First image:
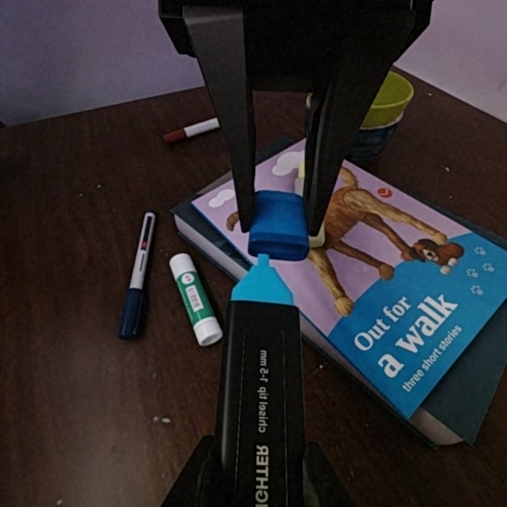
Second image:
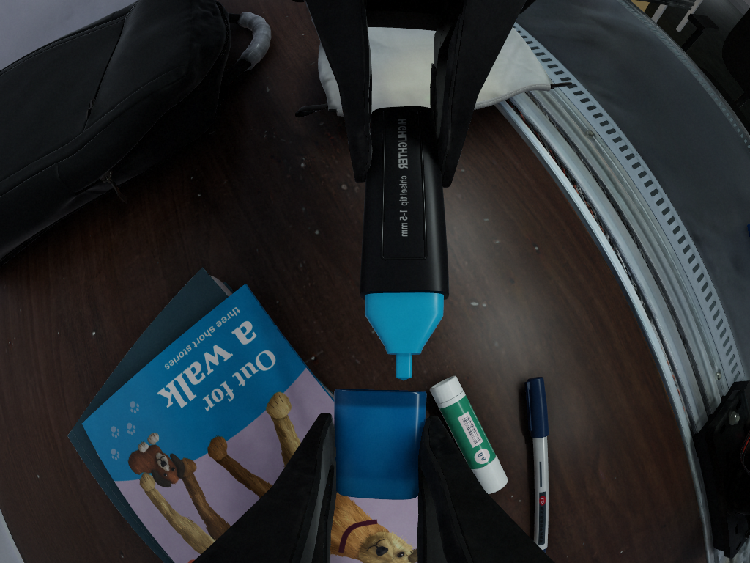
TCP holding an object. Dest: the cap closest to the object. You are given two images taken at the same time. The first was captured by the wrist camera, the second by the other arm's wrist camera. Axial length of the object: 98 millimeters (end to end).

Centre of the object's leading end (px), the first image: x=263, y=254
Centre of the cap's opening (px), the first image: x=278, y=251
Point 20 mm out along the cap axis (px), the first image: x=279, y=291
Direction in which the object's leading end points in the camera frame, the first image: [0.04, -0.82, 0.58]
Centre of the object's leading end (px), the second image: x=403, y=380
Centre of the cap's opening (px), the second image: x=380, y=390
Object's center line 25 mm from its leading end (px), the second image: x=404, y=298
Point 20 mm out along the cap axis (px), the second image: x=382, y=324
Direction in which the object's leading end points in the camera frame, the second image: [-0.03, 0.96, -0.28]
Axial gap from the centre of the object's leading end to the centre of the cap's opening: 3.1 mm
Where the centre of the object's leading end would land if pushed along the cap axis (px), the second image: x=403, y=391
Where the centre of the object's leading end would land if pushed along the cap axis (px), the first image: x=263, y=248
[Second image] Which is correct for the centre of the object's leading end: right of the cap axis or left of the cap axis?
Right
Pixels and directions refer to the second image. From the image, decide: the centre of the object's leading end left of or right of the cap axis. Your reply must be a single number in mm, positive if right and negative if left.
6.6
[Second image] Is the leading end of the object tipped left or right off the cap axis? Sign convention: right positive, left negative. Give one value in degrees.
0
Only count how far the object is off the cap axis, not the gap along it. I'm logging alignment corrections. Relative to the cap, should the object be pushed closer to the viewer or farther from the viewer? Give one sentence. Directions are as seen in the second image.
It should be pushed farther from the viewer.
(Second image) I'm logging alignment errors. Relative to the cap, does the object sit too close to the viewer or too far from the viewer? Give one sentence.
It sits too close to the viewer.
